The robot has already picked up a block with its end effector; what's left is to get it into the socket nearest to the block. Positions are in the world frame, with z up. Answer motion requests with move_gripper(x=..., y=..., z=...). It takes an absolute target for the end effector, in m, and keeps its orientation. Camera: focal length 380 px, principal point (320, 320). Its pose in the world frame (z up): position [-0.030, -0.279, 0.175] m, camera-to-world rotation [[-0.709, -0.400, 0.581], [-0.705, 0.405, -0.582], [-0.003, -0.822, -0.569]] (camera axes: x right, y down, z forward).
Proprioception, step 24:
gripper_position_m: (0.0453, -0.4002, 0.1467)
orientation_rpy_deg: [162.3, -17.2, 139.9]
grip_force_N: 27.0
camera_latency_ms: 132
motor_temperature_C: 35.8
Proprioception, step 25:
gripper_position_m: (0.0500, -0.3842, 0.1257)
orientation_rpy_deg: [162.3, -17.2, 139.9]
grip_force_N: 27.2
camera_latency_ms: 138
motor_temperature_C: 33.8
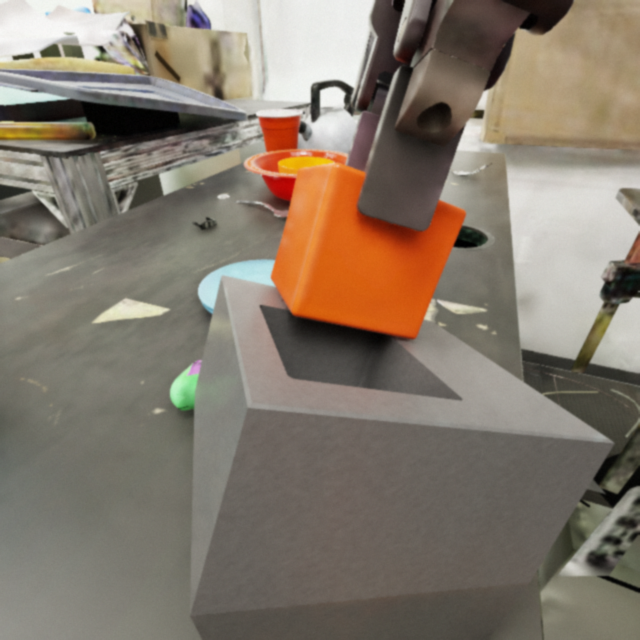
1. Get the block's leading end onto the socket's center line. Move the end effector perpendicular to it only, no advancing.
move_gripper(x=0.0225, y=-0.3599, z=0.1368)
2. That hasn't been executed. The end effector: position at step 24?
(0.0453, -0.4002, 0.1467)
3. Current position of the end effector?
(0.0500, -0.3842, 0.1257)
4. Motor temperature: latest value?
33.8 C
